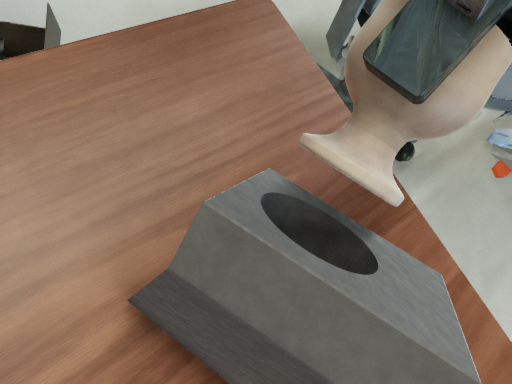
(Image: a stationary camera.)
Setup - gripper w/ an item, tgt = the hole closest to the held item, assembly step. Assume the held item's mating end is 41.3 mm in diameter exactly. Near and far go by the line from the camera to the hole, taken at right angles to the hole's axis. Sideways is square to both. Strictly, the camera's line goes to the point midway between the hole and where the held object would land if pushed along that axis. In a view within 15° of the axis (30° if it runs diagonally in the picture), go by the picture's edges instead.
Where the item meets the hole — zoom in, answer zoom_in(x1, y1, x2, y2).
zoom_in(140, 60, 420, 340)
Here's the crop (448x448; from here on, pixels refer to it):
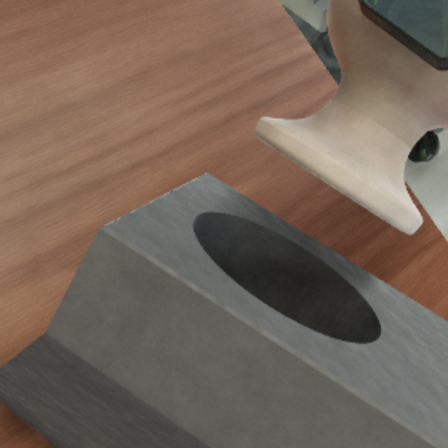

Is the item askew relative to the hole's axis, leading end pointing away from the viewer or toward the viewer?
Toward

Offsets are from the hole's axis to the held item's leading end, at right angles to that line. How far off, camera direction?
13 mm too far from the camera.

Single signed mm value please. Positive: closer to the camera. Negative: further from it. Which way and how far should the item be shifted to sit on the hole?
13

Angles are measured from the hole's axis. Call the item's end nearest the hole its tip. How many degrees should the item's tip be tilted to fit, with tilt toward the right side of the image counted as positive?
2°

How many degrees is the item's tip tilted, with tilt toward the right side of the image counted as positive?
-2°

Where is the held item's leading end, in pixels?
[329, 184]

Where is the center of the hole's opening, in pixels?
[287, 271]

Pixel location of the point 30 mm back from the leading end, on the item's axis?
[409, 67]

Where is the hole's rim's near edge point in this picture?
[267, 305]

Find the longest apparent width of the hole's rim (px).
218 px

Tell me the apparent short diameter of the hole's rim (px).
67 px

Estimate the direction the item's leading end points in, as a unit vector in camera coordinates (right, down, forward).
[-0.54, 0.83, 0.14]

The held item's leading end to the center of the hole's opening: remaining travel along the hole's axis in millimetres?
18 mm

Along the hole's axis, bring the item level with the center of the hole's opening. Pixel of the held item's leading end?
[287, 250]

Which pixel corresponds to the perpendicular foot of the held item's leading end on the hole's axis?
[333, 200]

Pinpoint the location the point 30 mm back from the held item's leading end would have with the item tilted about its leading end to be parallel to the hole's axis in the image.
[407, 62]
